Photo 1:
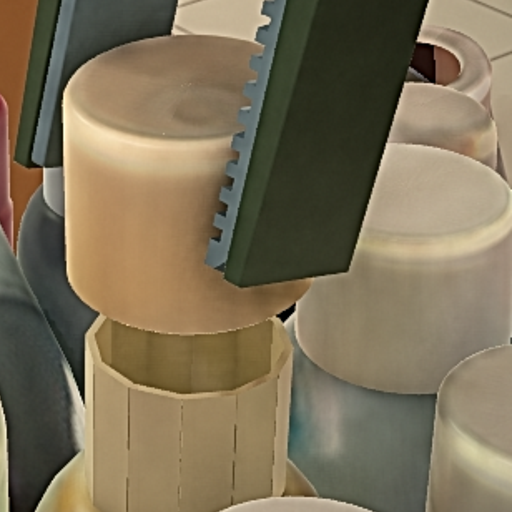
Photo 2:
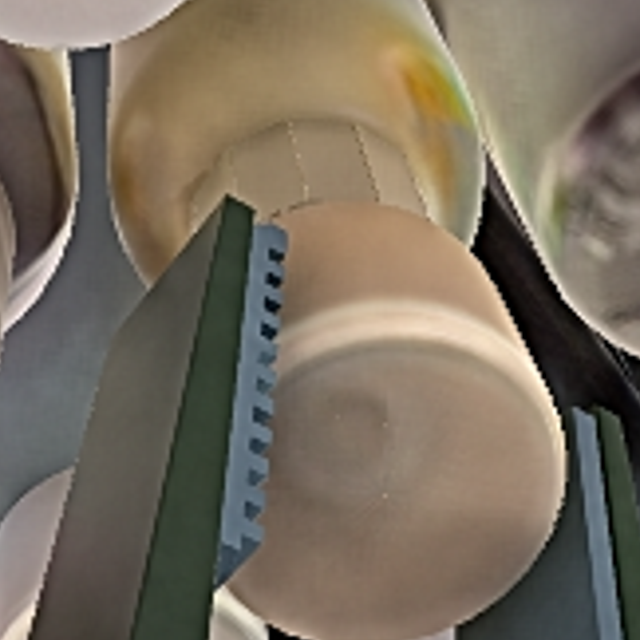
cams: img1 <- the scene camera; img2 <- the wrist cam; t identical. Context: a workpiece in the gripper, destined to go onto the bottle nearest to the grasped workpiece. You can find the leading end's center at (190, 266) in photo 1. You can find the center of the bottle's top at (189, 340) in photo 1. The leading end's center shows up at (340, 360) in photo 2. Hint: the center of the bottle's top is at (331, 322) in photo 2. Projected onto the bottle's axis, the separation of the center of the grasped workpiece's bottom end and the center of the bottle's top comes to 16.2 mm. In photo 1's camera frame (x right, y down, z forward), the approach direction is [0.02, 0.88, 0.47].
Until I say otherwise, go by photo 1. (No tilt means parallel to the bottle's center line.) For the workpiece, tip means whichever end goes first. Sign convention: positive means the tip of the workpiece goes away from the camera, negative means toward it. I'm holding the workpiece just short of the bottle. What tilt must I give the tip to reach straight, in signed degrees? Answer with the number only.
-2

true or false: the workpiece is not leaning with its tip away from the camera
false

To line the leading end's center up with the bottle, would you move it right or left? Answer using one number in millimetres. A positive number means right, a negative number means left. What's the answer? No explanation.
0.1

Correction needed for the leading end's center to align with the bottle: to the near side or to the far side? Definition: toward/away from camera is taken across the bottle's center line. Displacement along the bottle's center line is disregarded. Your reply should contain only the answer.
far side

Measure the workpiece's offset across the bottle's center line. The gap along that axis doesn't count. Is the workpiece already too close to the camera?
Yes

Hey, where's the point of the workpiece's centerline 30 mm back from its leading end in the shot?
(187, 99)

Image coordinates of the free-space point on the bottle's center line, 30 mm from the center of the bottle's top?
(194, 180)

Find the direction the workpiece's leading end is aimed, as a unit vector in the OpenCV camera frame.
[0.07, 0.87, 0.49]

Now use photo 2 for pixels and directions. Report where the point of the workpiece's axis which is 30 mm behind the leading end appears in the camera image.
(383, 486)

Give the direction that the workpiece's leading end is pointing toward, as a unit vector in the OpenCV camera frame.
[-0.18, -0.43, 0.88]

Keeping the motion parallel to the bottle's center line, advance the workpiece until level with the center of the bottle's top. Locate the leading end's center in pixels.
(326, 299)

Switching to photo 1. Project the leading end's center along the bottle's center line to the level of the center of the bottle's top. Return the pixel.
(187, 352)

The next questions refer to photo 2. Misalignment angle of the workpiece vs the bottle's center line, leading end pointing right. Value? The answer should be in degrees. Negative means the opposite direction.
-3
